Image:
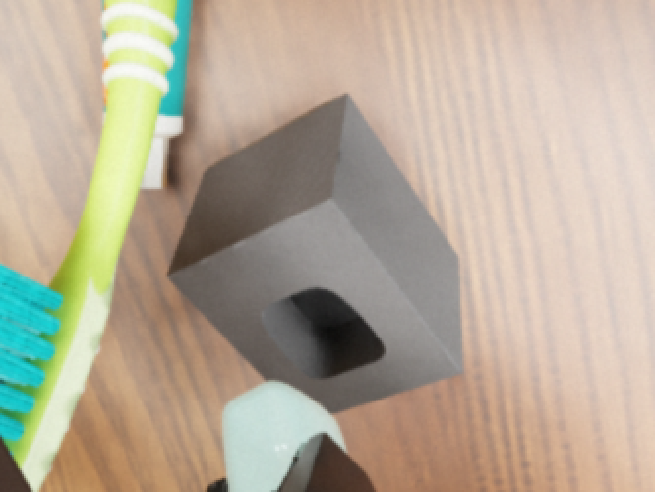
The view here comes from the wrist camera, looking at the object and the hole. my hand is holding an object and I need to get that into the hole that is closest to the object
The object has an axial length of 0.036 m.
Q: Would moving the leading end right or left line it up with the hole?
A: Right
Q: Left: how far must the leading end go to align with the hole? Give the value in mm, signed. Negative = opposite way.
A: -6.3
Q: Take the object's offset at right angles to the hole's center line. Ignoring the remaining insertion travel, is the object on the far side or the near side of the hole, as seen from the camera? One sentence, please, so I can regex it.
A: It is on the far side.
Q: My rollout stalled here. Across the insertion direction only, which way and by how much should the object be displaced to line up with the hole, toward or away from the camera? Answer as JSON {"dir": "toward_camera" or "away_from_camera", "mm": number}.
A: {"dir": "toward_camera", "mm": 10.5}
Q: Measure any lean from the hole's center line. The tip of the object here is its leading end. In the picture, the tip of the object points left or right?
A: left
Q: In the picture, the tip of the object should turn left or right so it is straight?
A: right
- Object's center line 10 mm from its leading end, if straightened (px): [269, 449]
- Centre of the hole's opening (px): [320, 334]
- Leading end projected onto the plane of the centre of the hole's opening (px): [284, 364]
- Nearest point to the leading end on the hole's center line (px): [314, 379]
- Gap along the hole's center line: 12.0 mm
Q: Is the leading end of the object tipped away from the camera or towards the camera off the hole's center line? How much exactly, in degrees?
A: 2 degrees towards
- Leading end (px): [276, 408]
